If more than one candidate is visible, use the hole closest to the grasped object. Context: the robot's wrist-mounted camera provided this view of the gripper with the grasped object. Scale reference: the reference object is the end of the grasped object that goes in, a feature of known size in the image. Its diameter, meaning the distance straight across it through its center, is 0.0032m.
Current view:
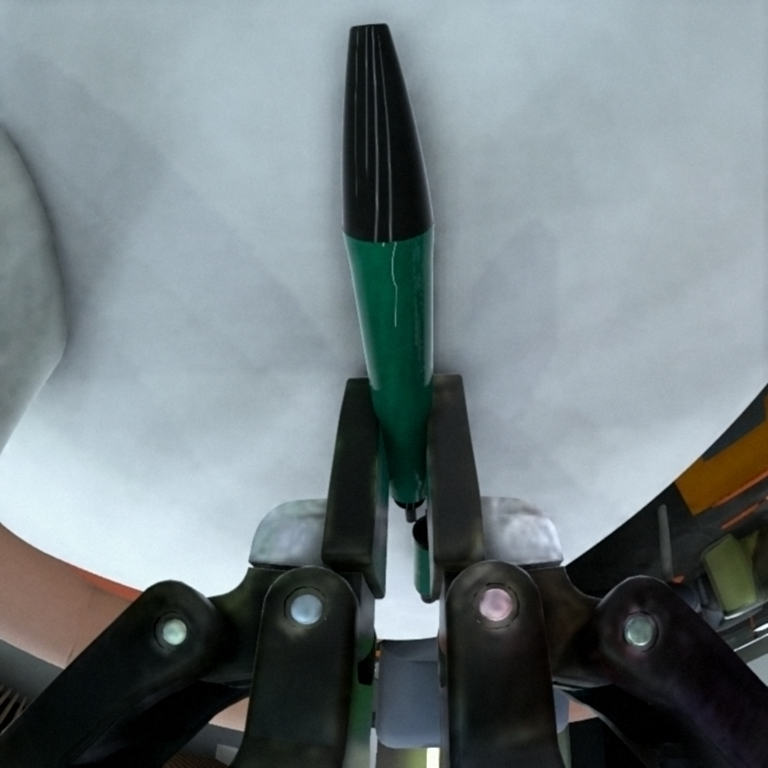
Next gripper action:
Tilt the grasped object's back end 10° farther from the camera, pivoting on its leading end. Move the grasped object 5.9 mm right and 2.8 mm closer to the camera. Then guide it straight in.
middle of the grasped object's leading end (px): (411, 518)
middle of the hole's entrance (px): (432, 530)
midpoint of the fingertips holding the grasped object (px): (405, 409)
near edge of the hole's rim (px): (432, 543)
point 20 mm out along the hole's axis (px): (433, 490)
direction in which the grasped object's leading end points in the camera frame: [0.08, 0.66, 0.75]
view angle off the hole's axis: 30°
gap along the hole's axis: 2.6 mm
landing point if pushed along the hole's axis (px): (411, 522)
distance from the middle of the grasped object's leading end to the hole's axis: 6.5 mm
